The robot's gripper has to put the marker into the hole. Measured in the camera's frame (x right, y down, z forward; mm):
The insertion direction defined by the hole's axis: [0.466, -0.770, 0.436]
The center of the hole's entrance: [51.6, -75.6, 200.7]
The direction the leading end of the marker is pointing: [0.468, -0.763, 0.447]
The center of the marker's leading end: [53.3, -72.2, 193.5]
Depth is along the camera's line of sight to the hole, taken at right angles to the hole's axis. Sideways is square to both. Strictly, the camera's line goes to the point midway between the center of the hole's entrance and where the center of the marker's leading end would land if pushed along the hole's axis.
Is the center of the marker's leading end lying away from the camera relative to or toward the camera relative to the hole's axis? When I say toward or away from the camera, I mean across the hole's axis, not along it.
toward
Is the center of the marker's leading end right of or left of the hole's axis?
right
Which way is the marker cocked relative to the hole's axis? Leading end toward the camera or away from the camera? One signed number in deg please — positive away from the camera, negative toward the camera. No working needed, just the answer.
+0.7
